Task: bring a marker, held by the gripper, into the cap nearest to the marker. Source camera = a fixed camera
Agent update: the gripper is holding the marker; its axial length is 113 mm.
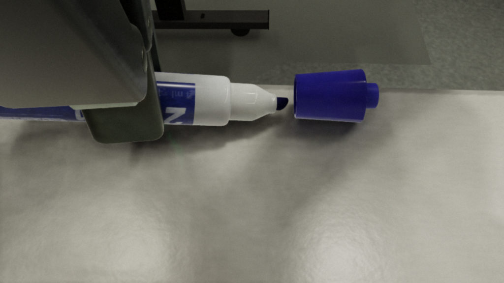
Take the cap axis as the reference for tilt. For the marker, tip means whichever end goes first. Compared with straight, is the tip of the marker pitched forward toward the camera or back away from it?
The tip is pitched back away from the camera.
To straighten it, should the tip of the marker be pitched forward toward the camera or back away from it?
The tip should be pitched forward toward the camera.
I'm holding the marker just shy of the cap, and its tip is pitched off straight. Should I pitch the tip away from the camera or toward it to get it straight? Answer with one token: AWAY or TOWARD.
TOWARD
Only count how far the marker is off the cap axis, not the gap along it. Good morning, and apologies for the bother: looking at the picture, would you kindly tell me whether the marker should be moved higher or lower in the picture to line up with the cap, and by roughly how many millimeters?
Higher, by 2 mm
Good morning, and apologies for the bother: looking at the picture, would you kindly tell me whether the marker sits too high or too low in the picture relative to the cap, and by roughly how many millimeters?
Too low, by 2 mm
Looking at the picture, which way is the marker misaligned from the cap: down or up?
Down
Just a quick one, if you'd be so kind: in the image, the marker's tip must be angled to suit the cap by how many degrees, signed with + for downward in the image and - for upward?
-3°
